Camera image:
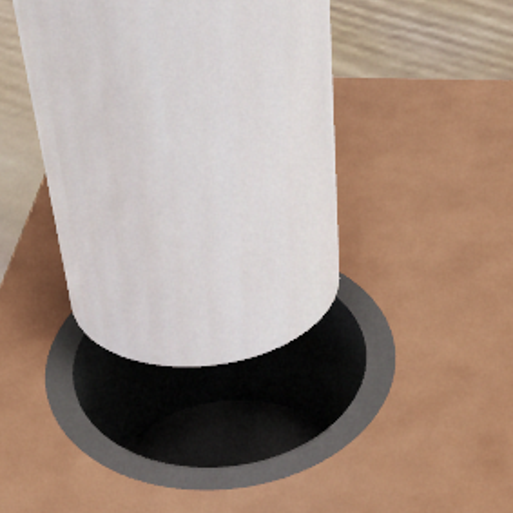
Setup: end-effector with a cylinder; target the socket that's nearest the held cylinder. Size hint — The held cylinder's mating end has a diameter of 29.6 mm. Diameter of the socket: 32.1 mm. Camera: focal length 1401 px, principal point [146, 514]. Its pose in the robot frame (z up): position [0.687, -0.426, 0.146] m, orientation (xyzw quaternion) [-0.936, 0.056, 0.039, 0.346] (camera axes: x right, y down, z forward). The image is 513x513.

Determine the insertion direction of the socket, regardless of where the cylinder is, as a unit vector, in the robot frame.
[0.00, 0.00, -1.00]

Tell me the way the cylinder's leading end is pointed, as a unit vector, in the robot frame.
[0.00, -0.12, -0.99]

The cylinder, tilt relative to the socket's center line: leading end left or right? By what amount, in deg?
0°

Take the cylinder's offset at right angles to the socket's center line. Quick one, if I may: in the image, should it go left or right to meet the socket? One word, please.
right

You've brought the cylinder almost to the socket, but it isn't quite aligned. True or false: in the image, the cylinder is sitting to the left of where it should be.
True

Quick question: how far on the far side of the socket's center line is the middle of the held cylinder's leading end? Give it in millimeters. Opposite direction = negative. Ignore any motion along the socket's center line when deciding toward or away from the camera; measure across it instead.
7.1

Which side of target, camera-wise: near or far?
Far.

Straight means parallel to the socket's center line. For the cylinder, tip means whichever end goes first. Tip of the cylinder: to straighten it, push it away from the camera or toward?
Away

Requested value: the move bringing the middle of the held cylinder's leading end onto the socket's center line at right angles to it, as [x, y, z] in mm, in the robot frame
[0.4, -7.1, 0.0]

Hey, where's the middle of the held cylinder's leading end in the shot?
[204, 286]

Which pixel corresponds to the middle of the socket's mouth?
[218, 358]

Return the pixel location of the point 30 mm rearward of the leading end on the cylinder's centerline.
[175, 24]

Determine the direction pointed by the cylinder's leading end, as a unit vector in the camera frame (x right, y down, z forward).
[0.12, 0.73, 0.68]

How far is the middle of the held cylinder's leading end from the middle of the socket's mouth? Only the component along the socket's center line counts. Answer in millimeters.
4.4 mm

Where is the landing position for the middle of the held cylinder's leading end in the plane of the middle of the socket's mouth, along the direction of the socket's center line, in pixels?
[207, 315]

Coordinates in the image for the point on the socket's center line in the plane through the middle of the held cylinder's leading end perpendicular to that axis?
[215, 328]
